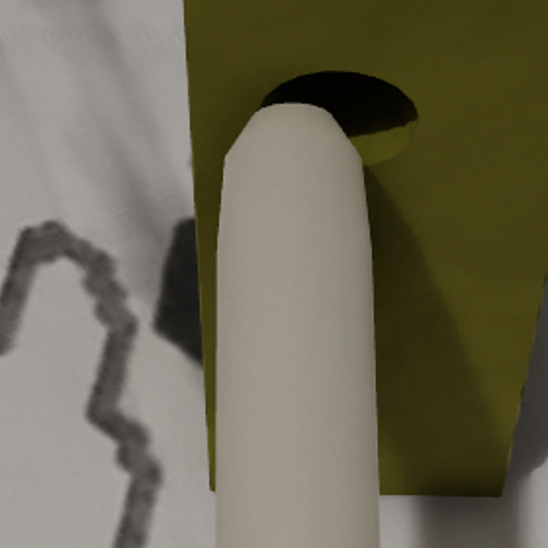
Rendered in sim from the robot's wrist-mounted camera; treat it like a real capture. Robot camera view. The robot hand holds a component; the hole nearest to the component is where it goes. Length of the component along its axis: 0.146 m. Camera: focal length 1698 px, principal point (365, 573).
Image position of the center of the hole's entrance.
(337, 121)
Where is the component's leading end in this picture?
(292, 122)
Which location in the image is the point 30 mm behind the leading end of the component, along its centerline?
(297, 448)
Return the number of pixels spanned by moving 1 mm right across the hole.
11.9
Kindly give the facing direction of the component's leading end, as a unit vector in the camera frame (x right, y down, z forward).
[-0.03, -0.92, 0.38]
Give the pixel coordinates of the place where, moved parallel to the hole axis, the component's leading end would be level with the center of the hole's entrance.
(293, 105)
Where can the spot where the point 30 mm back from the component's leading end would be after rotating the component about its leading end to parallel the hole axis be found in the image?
(286, 413)
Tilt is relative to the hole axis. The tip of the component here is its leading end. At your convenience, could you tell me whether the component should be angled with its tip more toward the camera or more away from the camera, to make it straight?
Away
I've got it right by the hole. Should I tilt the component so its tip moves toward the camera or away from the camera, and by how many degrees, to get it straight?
Tip away from the camera, 9°
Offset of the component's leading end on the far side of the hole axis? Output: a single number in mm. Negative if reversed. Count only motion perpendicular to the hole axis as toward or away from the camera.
-1.7
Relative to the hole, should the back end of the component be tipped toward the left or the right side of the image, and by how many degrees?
Toward the left side, 2 degrees
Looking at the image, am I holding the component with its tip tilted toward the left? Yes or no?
Yes
